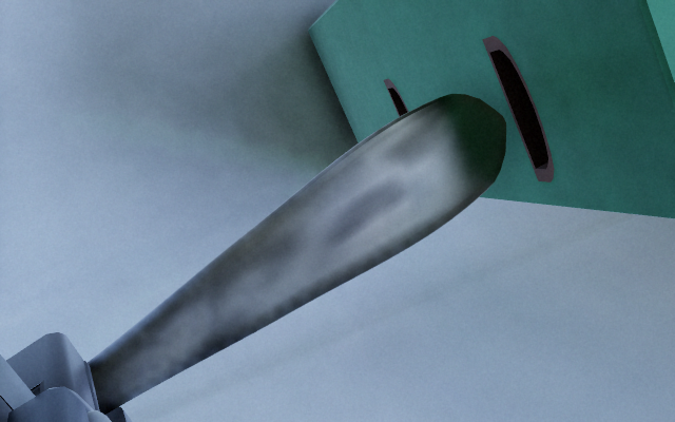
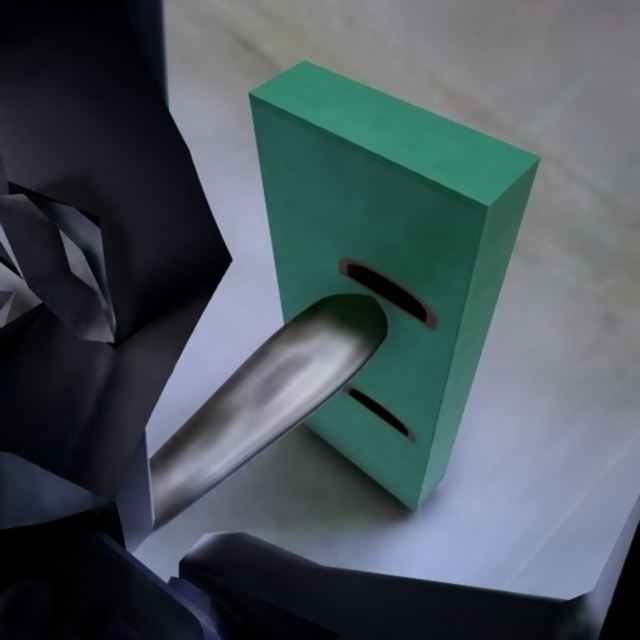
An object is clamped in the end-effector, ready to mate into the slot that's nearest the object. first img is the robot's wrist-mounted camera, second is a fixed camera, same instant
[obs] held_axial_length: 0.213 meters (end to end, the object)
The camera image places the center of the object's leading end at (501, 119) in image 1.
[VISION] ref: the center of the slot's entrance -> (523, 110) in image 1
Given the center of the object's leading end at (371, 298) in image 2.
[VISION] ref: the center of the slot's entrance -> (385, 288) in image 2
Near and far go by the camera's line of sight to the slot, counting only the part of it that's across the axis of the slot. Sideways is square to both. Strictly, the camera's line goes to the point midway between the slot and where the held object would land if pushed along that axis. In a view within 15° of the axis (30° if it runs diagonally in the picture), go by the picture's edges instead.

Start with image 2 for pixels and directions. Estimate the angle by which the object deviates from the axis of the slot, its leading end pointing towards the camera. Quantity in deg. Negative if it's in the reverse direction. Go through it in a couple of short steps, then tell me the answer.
If it were straight, the object would be seen about 59° from end-on
It's seen about 50° from end-on
Its back end leans 59 - 50 = 9° closer to the camera, so its leading end points farther from the camera
=> -9

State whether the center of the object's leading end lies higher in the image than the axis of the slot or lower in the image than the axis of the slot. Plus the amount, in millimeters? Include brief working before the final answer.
Leading end at (371, 298), slot at (385, 288)
Gap along the axis ≈ 5.1 mm
Pushed straight in, it lands at (384, 286)
Its miss has a component of 1.9 px up in the image
Scale that way ≈ 4.03 px/mm
Offset = 1.9 / 4.03 = 0.5 mm
=> 0.5 mm higher
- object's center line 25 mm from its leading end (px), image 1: (401, 185)
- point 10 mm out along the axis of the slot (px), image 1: (480, 132)
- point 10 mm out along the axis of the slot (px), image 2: (359, 312)
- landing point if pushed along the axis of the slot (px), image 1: (523, 108)
